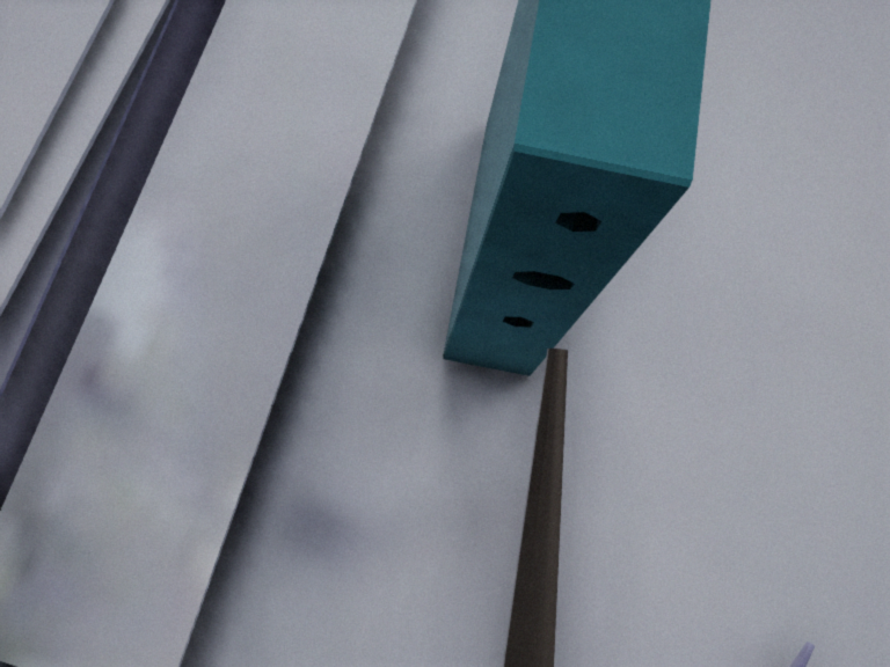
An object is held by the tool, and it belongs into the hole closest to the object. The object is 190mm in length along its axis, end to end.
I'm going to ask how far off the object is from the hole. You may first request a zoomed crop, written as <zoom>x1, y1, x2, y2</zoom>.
<zoom>410, 200, 790, 580</zoom>
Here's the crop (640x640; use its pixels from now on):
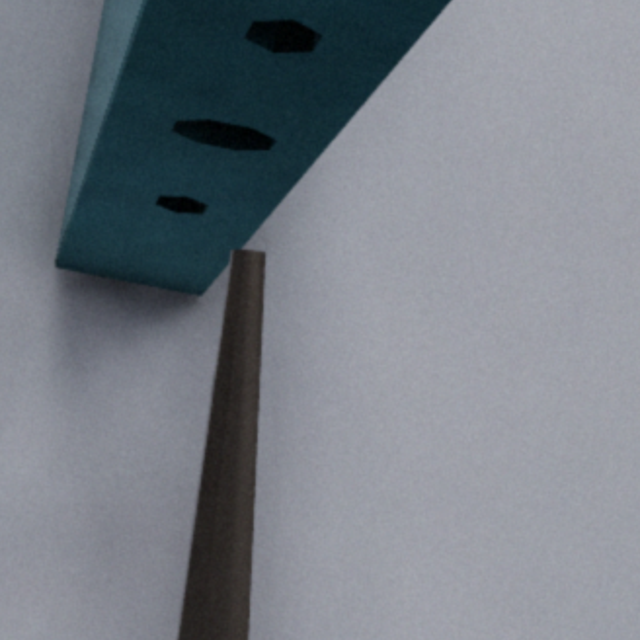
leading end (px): [248, 251]
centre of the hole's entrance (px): [223, 135]
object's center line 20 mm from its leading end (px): [221, 543]
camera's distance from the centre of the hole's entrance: 9.2 cm
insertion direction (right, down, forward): [0.18, -0.94, 0.28]
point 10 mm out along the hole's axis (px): [201, 276]
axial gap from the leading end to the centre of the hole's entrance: 6 mm
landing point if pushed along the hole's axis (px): [260, 164]
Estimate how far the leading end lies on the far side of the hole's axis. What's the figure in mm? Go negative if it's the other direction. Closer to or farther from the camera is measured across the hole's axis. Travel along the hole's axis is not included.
5
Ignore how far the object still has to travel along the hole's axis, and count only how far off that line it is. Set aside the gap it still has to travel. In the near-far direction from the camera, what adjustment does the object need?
Move it nearer the camera.
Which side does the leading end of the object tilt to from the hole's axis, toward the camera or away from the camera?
toward
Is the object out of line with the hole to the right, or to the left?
right
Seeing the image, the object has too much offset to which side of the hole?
The right
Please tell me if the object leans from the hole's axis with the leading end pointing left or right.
left
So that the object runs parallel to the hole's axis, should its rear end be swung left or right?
left
